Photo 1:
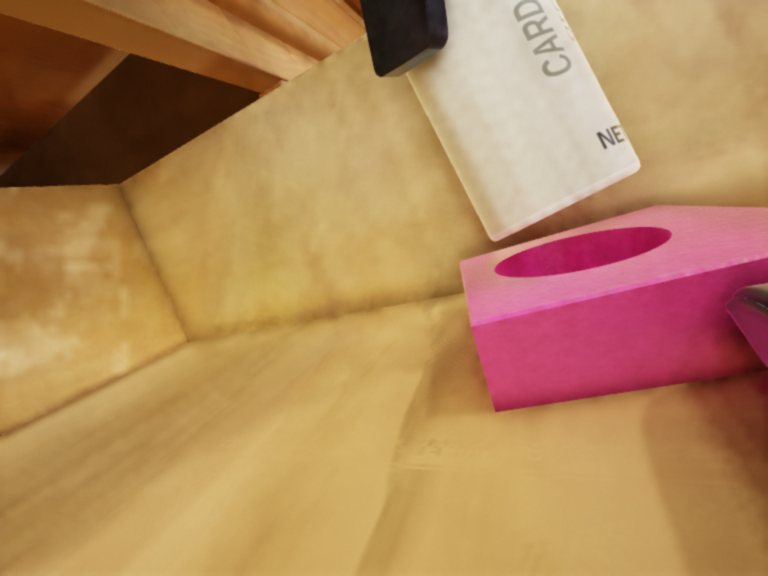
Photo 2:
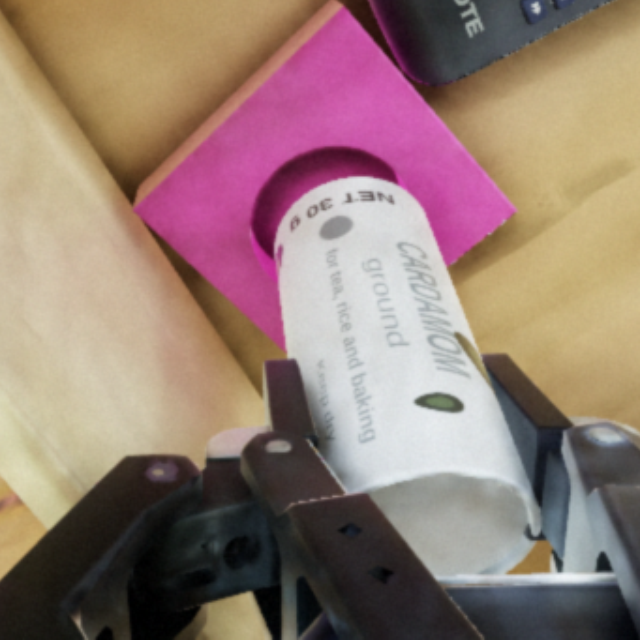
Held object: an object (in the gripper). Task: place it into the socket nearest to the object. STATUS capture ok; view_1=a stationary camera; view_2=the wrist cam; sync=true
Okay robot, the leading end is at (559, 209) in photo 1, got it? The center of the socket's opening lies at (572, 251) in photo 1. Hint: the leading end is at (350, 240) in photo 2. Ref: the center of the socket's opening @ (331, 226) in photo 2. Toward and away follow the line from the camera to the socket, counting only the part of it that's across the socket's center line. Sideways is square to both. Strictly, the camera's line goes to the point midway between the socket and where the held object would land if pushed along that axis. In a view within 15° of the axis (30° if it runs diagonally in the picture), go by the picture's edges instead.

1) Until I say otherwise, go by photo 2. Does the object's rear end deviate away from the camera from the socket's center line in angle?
yes
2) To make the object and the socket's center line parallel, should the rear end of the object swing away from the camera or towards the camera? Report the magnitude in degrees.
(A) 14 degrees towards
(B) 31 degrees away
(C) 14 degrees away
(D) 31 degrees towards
A
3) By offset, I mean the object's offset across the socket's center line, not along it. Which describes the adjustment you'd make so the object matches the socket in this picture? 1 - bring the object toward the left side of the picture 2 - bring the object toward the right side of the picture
1
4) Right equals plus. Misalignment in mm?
3.2 mm
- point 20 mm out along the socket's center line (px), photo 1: (557, 183)
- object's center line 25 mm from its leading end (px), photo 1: (518, 130)
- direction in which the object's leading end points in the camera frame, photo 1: [0.45, 0.89, -0.02]
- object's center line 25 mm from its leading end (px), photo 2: (366, 303)
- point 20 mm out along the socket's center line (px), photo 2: (341, 254)
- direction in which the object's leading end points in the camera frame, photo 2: [-0.03, -0.64, 0.76]
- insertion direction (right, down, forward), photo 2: [-0.01, -0.44, 0.90]
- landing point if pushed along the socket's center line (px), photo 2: (343, 223)
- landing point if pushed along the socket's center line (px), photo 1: (569, 254)
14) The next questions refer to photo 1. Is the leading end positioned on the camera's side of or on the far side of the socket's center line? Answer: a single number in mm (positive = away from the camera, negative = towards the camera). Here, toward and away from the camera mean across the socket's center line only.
-3.2
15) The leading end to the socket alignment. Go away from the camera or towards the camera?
away
